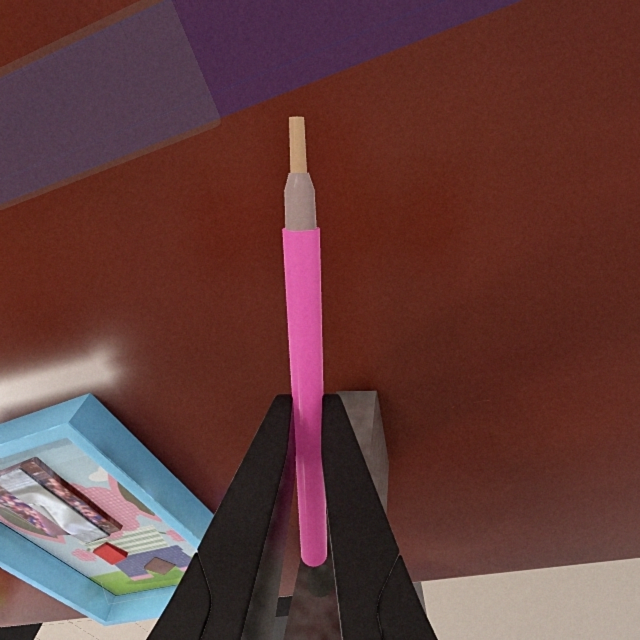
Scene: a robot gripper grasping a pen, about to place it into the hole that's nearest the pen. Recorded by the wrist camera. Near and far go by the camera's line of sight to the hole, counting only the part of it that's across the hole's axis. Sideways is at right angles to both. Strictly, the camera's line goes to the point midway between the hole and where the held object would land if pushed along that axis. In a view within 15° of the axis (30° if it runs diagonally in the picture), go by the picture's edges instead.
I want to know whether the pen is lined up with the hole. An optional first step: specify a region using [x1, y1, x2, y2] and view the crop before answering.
[230, 480, 390, 640]
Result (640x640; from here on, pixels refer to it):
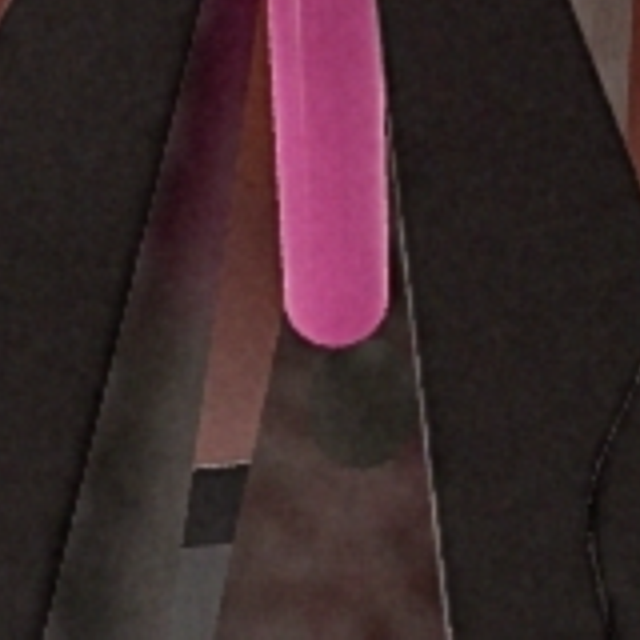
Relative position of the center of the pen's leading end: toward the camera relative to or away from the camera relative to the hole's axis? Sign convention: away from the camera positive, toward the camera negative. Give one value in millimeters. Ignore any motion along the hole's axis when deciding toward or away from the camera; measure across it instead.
2.4
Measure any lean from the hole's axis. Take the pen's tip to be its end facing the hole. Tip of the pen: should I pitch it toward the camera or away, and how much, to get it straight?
Away, 6°
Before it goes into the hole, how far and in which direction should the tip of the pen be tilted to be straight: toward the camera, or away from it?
6° away from the camera
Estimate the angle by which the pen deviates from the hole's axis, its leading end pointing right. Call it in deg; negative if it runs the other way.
-14
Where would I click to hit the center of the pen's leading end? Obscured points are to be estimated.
(336, 296)
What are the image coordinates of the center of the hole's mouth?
(363, 402)
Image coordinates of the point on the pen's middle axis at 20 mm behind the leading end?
(327, 79)
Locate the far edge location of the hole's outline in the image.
(340, 346)
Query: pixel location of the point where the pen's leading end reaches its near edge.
(357, 341)
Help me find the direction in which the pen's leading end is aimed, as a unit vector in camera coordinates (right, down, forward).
[0.02, 0.93, 0.37]
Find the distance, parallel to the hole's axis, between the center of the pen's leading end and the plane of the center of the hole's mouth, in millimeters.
9.5 mm
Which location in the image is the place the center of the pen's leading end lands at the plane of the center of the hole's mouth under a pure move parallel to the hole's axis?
(363, 361)
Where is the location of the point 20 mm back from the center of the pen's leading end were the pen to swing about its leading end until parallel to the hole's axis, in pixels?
(269, 137)
